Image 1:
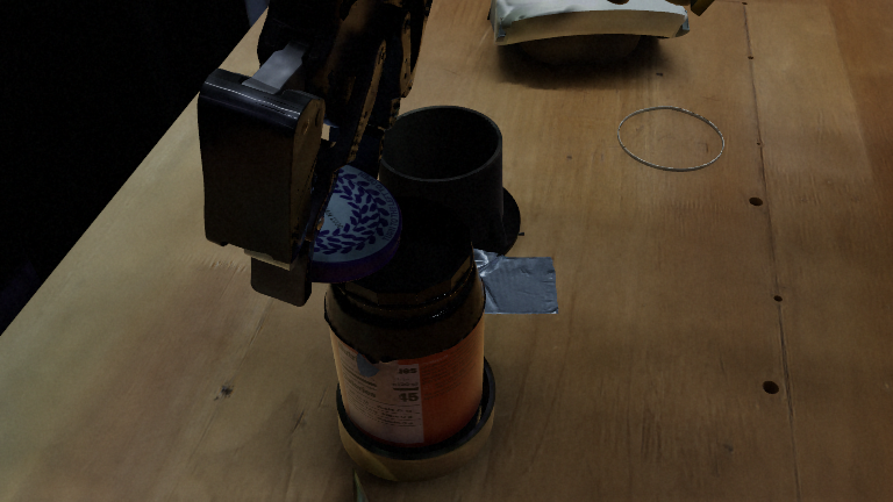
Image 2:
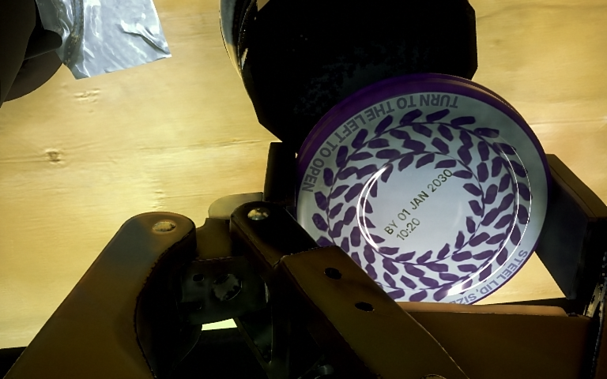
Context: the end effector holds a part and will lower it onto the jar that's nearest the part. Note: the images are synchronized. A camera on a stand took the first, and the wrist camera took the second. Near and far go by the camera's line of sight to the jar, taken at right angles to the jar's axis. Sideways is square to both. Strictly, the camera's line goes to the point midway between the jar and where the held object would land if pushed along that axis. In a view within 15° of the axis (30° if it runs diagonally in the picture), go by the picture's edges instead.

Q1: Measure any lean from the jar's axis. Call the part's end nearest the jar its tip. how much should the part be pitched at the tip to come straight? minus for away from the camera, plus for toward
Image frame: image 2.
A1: +14.7°
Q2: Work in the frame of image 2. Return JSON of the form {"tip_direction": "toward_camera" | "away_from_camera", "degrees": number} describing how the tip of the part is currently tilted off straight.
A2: {"tip_direction": "away_from_camera", "degrees": 14.7}
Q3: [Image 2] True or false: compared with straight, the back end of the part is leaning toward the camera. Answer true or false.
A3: true
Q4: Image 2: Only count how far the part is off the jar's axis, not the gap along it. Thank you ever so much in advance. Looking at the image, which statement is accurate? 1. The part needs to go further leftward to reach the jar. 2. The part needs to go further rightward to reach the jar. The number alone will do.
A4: 1
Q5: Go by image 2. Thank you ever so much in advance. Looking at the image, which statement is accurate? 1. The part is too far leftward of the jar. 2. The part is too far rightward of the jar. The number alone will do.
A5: 2
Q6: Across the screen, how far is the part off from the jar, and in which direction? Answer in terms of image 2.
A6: 0.7 mm to the right
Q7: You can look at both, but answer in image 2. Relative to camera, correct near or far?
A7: Near
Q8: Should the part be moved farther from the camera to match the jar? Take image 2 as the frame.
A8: No
